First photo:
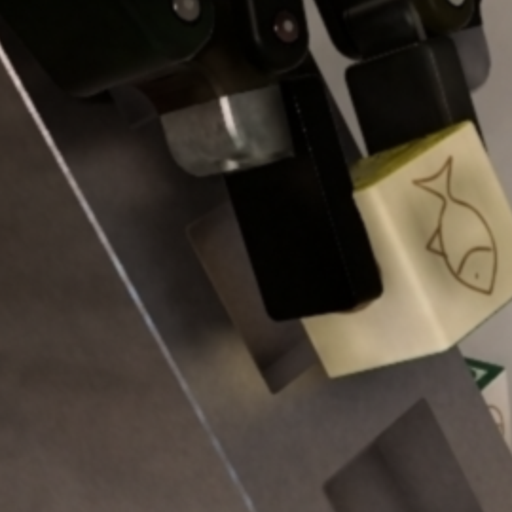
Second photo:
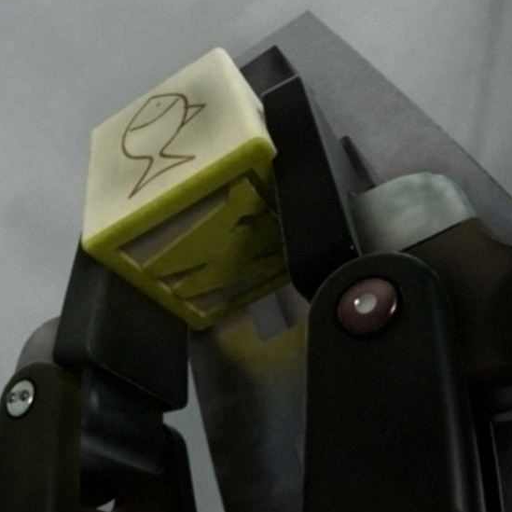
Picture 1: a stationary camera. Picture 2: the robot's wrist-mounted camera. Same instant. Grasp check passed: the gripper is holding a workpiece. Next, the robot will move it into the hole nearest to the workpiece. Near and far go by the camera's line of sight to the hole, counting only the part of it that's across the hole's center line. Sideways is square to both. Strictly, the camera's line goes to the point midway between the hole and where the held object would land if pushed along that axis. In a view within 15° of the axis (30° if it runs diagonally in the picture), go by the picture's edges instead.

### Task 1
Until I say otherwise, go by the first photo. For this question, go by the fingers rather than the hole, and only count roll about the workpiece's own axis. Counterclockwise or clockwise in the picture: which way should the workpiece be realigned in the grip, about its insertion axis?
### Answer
clockwise

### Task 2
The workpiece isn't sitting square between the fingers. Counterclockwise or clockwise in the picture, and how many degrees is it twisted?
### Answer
Counterclockwise, 8.4°

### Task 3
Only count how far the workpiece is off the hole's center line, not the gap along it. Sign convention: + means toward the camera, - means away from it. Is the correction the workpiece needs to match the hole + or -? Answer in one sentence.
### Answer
The correction is +.
